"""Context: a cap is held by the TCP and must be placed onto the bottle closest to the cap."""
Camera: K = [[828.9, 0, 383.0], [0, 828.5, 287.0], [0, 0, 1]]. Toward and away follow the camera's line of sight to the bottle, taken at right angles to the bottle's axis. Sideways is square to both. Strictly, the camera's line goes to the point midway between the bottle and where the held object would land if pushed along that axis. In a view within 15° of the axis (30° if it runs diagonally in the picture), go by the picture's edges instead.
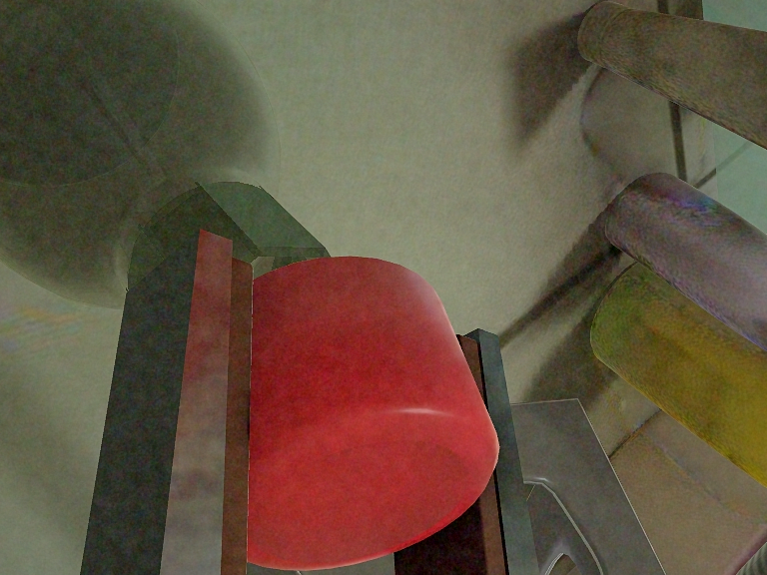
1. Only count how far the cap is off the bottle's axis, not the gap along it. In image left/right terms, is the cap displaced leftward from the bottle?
No
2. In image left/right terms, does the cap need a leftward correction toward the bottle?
Yes
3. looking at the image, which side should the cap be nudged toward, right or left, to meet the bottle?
left
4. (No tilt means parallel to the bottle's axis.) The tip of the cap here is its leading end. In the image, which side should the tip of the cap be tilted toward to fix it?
Left
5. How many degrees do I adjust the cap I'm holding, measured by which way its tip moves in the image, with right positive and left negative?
-20°
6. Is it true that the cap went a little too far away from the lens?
No
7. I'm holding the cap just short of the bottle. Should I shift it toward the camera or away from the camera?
I should shift it away from the camera.
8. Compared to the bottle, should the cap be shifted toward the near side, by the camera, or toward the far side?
Toward the far side, 3.3 mm.
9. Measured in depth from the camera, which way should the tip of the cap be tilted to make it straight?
Away from the camera
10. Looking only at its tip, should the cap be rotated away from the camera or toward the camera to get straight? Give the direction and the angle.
Away from the camera, 3°
